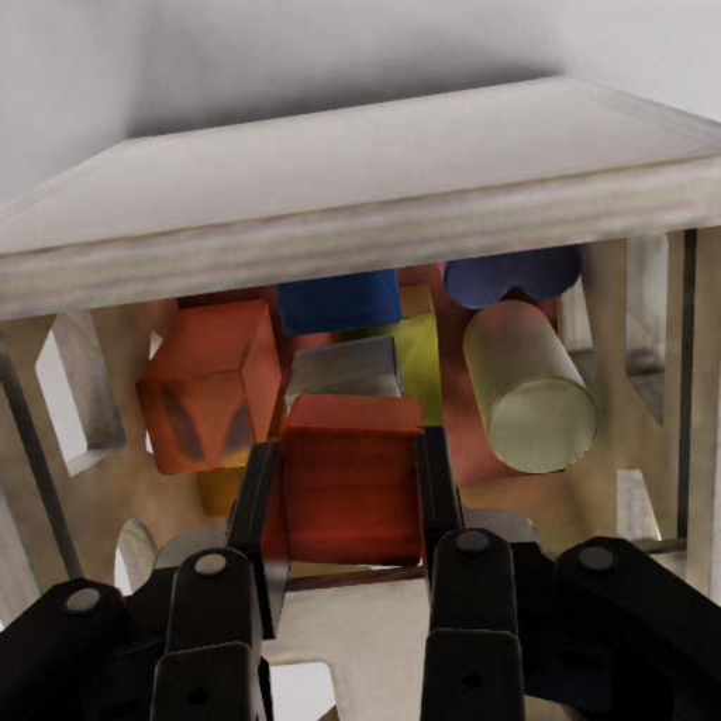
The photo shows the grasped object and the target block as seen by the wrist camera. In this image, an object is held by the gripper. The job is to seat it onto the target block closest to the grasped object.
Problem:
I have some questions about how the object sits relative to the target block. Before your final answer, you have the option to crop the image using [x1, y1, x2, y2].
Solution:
[260, 300, 560, 600]
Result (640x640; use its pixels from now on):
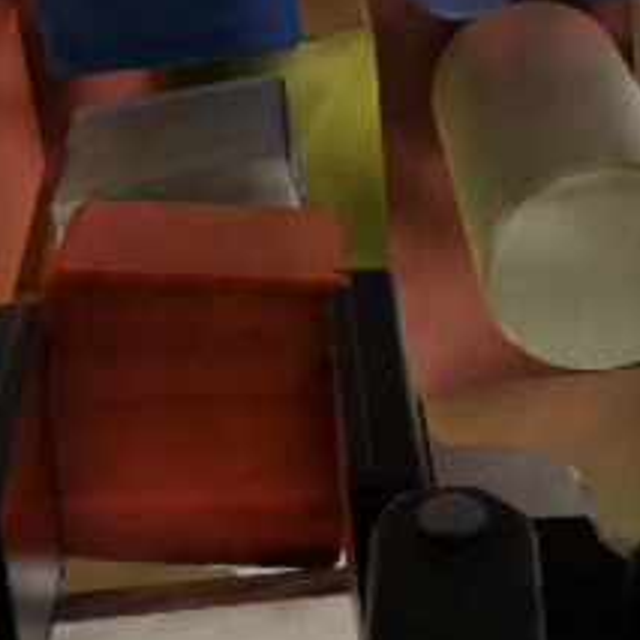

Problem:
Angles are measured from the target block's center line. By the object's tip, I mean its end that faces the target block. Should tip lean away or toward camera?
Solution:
toward

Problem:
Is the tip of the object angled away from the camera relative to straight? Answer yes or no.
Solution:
yes

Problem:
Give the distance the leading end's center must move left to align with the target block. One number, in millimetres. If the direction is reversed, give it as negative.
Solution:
2.9

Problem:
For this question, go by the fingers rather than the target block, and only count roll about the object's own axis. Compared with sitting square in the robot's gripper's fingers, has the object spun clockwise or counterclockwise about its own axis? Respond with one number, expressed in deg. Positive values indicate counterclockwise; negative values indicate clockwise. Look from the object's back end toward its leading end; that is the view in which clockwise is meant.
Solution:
-7

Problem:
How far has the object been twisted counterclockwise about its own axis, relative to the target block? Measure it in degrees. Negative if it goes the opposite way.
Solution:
-13
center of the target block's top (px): [182, 246]
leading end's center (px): [204, 329]
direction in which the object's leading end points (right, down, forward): [0.03, -0.20, 0.98]

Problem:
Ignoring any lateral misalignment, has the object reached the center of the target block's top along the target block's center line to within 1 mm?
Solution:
no
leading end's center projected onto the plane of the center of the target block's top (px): [206, 246]
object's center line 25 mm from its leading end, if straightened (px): [200, 459]
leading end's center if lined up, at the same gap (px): [177, 328]
